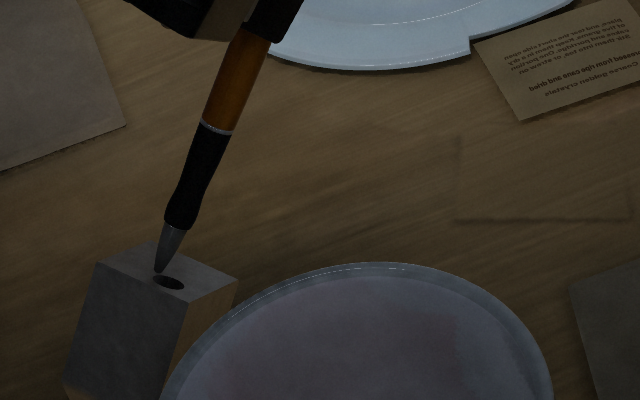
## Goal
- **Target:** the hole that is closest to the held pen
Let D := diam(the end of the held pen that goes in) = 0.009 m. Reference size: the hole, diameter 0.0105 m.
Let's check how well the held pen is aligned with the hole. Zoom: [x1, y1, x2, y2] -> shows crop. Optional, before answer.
[70, 190, 220, 340]
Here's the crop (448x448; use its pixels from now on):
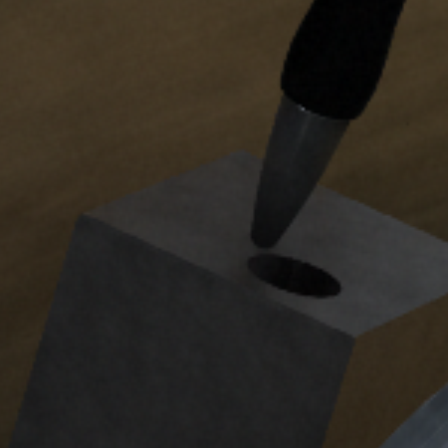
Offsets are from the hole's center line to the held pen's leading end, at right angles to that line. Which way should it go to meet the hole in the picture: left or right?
Right
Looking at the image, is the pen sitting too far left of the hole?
Yes
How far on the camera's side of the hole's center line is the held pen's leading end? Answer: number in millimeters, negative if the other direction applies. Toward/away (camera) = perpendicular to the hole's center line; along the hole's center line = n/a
-4.5
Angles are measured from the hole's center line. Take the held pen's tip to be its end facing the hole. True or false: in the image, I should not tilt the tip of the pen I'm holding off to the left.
True
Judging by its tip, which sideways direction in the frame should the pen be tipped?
Right
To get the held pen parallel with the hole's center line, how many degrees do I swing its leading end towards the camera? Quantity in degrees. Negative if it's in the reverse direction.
2
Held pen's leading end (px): [261, 244]
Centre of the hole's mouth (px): [294, 275]
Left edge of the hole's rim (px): [246, 261]
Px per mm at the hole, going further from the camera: 3.2
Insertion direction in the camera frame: [-0.30, 0.91, 0.29]
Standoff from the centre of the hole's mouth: 0.7 mm
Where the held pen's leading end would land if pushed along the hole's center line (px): [259, 250]
